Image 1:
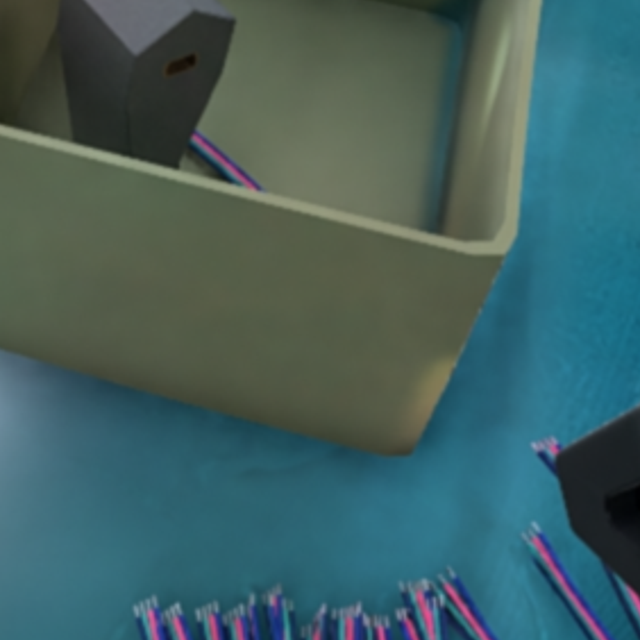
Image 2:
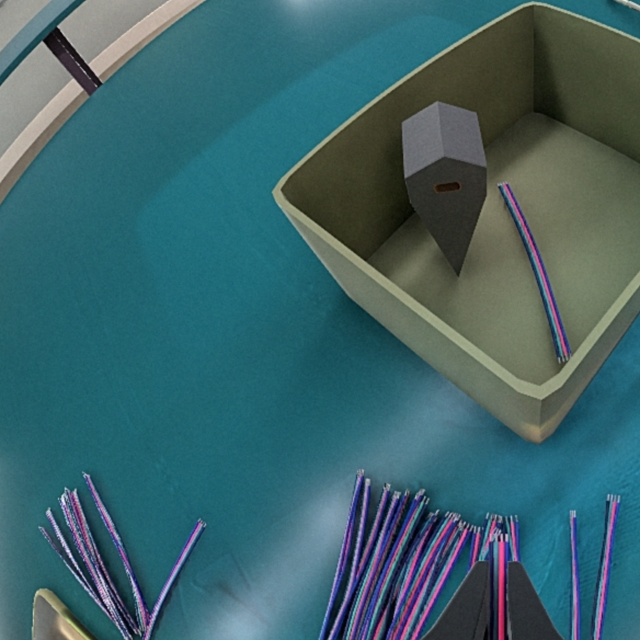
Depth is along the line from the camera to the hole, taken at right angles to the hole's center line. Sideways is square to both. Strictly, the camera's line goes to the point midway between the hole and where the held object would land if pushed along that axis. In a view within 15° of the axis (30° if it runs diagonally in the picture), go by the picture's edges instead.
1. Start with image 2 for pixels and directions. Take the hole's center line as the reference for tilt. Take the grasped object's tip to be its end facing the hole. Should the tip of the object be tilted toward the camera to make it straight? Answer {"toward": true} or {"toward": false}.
{"toward": true}

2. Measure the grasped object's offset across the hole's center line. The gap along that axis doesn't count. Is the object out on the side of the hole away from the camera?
No

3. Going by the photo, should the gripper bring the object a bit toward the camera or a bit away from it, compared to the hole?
A bit away from the camera, 2.8 mm.

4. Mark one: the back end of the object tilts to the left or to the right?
left

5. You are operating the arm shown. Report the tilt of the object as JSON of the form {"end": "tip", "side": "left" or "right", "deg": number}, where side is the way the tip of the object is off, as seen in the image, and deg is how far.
{"end": "tip", "side": "right", "deg": 11}

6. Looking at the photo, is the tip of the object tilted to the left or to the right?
To the right.
